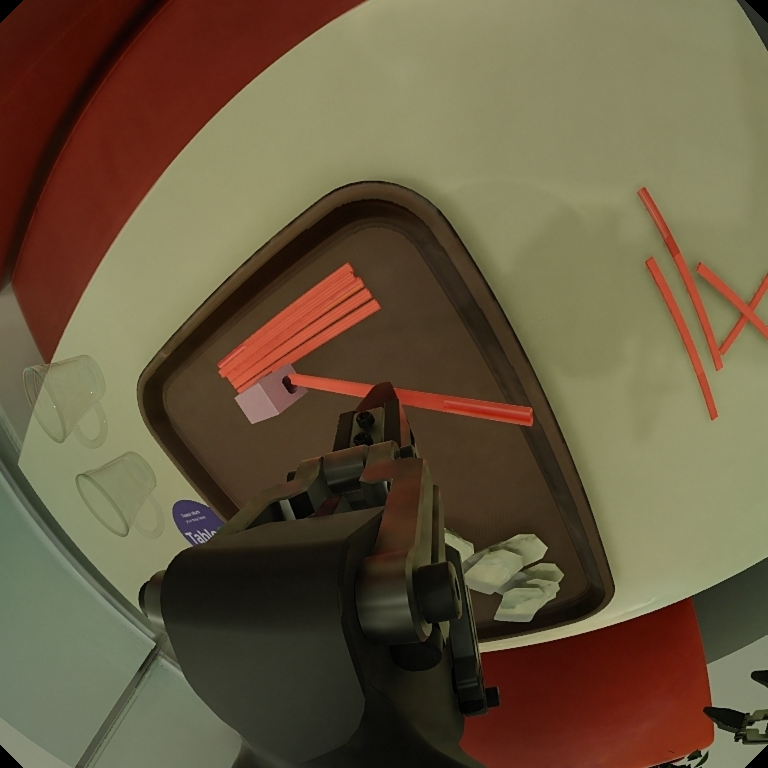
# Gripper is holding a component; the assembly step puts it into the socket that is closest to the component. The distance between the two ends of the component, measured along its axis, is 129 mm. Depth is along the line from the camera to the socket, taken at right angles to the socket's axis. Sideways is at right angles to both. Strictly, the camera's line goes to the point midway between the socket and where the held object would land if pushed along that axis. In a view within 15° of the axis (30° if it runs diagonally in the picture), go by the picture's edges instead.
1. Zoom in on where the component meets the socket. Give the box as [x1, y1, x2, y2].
[250, 310, 350, 410]
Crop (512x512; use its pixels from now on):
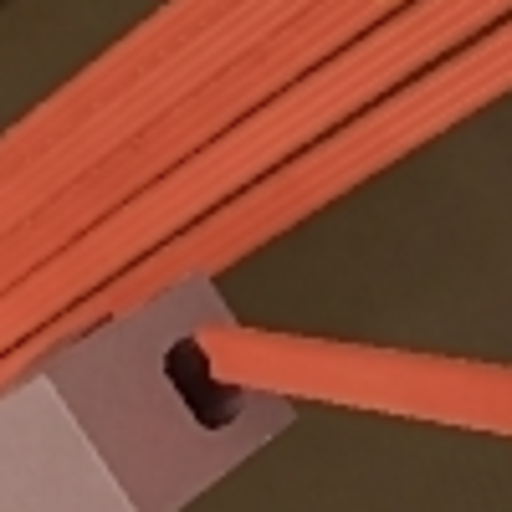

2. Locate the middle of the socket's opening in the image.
(204, 381)

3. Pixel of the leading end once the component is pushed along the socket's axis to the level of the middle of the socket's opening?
(191, 363)

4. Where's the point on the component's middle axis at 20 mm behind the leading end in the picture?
(327, 371)

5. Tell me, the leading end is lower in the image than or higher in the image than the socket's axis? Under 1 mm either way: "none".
Higher

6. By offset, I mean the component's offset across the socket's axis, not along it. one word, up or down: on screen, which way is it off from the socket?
up

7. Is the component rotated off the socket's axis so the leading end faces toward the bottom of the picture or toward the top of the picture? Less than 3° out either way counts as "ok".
Up

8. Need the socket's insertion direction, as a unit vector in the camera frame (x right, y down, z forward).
[-0.65, 0.21, 0.73]

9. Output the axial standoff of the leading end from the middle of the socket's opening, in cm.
0.6

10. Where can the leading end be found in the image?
(214, 352)

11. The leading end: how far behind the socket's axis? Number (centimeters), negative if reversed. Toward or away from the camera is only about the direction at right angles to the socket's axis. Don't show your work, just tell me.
0.0

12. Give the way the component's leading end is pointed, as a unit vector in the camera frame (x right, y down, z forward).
[-0.74, -0.10, 0.66]
